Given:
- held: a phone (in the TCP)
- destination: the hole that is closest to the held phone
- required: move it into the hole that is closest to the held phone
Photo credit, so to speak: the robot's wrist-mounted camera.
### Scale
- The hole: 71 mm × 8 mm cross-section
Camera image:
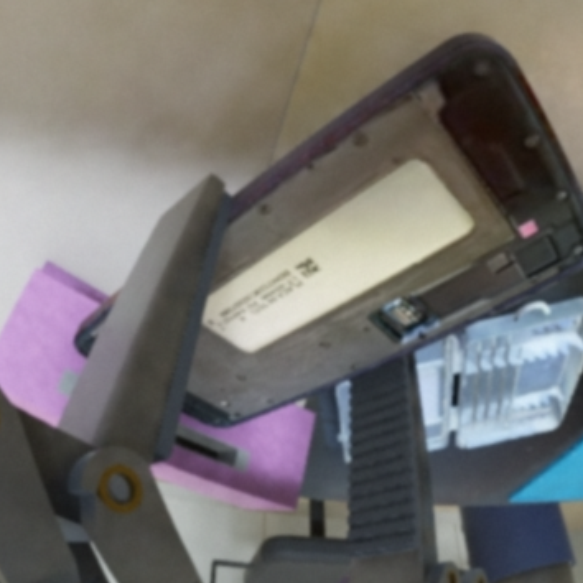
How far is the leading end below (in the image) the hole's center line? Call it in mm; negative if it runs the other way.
-15.4
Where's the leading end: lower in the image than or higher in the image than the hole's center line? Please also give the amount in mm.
higher, 15.4 mm
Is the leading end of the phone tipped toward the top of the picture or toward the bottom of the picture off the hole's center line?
down
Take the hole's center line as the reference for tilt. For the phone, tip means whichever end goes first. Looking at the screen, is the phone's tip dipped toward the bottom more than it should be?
Yes
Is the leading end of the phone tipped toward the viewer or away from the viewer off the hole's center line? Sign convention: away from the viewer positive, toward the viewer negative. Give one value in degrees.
-14
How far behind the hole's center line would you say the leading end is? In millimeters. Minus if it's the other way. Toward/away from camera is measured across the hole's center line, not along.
-1.8
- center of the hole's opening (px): (160, 426)
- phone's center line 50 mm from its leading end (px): (240, 336)
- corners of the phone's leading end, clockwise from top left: (80, 335), (213, 413), (211, 429), (73, 352)
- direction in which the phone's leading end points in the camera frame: [-0.74, 0.45, 0.51]
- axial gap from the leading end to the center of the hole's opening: 7.7 mm
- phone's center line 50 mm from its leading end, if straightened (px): (213, 355)
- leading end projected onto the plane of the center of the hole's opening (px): (141, 390)
